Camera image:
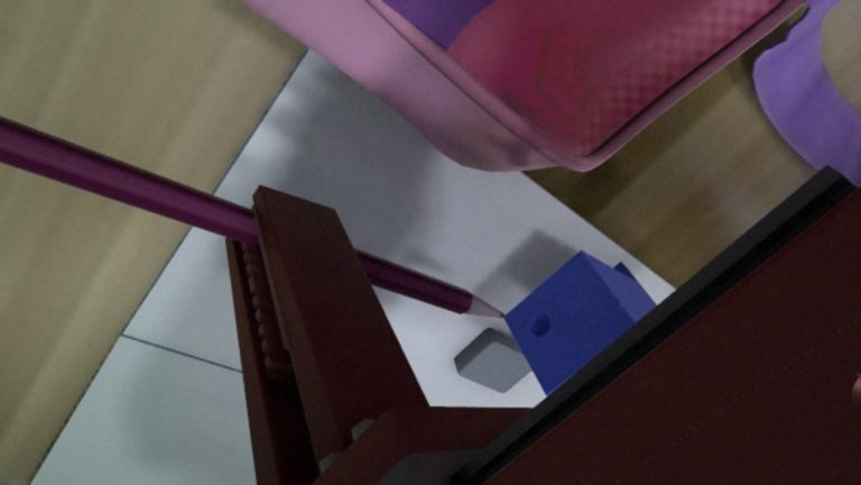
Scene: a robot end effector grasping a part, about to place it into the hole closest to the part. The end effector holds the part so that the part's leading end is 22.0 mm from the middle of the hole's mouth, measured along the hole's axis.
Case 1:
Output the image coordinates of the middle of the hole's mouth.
(540, 324)
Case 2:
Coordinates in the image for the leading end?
(506, 317)
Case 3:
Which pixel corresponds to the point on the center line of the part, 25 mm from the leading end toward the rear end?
(455, 299)
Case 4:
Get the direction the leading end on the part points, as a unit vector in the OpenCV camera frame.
[0.75, 0.32, 0.58]
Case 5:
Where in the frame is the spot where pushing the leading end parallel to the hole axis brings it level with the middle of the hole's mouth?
(539, 327)
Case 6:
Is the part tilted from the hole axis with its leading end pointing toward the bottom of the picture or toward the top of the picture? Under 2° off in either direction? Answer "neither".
neither
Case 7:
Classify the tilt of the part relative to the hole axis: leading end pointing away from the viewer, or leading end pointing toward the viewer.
Toward
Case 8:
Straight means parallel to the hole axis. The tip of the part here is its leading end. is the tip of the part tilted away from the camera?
no
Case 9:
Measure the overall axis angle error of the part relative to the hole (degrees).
7
